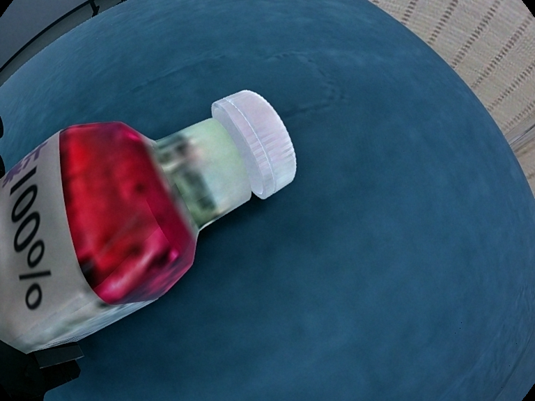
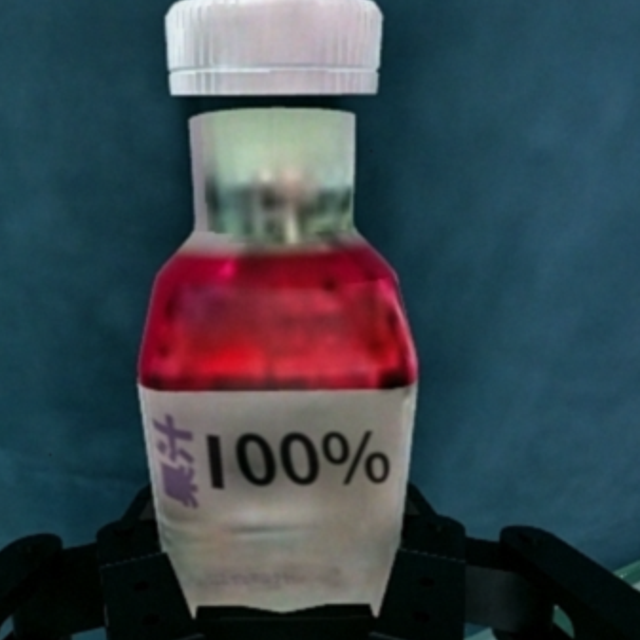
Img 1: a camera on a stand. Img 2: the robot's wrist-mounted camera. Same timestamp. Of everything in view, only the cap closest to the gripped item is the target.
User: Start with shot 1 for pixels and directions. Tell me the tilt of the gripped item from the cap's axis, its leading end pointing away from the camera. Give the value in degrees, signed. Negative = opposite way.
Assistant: 7
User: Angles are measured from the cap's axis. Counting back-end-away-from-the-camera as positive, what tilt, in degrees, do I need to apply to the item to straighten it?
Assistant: 7 degrees
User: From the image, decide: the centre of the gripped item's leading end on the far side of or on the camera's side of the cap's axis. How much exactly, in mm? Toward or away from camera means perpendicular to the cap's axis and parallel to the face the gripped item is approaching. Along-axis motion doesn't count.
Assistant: far side, 2.0 mm
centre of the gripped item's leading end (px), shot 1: (227, 160)
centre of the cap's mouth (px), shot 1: (236, 152)
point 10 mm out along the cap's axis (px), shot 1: (212, 165)
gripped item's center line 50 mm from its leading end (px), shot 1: (106, 226)
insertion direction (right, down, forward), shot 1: [0.84, -0.50, 0.21]
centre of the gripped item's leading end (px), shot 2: (271, 117)
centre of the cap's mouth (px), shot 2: (273, 93)
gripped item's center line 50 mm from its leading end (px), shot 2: (275, 350)
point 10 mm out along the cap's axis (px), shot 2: (272, 150)
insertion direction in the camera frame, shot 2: [0.00, -0.85, -0.53]
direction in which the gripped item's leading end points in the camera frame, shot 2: [-0.02, -0.91, -0.42]
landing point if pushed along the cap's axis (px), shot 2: (271, 93)
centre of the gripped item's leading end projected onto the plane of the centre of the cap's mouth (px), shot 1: (237, 154)
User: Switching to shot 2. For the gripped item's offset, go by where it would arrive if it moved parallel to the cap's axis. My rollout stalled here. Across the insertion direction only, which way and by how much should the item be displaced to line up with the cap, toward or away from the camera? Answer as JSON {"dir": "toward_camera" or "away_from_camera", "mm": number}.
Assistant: {"dir": "toward_camera", "mm": 2.2}
